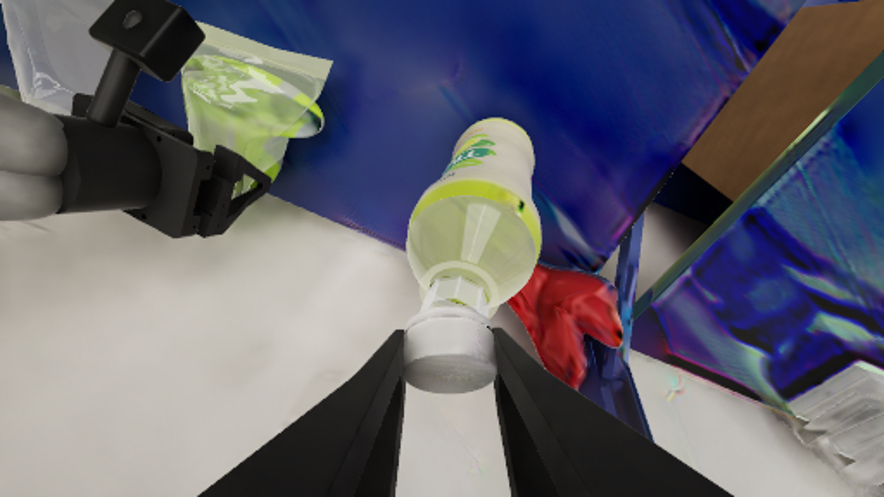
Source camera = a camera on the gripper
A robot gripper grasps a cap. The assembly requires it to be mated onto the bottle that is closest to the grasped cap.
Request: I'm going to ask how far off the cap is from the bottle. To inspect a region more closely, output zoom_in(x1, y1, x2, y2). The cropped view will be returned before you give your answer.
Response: zoom_in(340, 270, 520, 450)
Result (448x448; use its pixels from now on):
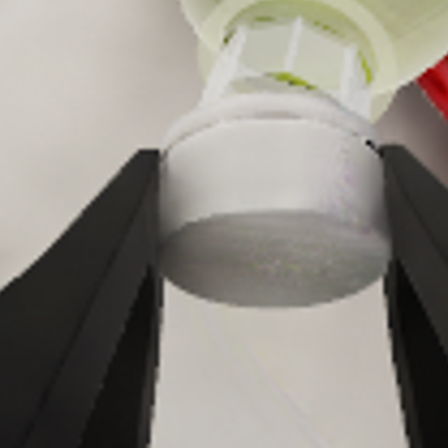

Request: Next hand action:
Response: Tilt the cap's rear end 12° left and 12° to the near side, pivoting on its leading end. Then guide it straight on.

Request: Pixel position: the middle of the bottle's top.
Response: [280, 129]

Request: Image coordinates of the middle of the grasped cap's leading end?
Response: [271, 155]

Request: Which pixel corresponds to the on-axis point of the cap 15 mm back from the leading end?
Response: [272, 259]

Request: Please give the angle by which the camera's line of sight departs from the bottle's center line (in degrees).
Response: 45°

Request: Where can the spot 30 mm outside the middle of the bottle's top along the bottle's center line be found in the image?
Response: [239, 310]

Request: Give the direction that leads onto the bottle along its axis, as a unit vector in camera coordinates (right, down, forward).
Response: [0.19, -0.52, 0.83]

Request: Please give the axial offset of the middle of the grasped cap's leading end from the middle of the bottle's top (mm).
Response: 5 mm

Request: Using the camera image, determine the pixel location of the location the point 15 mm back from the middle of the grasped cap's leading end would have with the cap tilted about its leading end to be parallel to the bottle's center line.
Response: [251, 242]

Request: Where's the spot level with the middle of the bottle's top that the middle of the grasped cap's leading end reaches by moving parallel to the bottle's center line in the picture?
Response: [277, 128]
